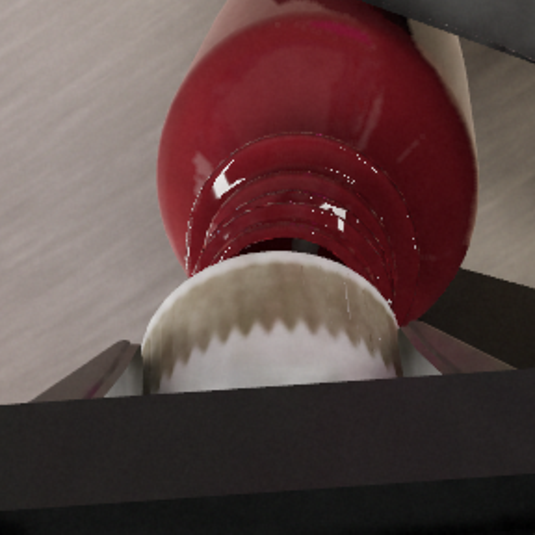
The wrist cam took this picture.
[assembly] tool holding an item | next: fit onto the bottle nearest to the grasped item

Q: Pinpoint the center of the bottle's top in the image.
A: [288, 324]
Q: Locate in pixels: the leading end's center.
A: [271, 359]
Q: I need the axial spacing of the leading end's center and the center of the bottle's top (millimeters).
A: 17
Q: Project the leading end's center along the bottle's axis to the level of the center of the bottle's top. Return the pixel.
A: [285, 288]
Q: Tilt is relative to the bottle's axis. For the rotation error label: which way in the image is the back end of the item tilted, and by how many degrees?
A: Right, 13.2°
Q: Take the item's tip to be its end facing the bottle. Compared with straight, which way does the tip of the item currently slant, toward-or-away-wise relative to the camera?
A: Toward the camera
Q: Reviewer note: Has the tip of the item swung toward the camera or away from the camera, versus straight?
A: The tip has swung 17.1° toward the camera.
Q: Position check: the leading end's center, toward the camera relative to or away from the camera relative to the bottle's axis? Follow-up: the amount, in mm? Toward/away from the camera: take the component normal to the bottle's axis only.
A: 4 mm toward
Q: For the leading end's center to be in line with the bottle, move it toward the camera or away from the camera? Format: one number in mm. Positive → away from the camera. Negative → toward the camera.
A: +4
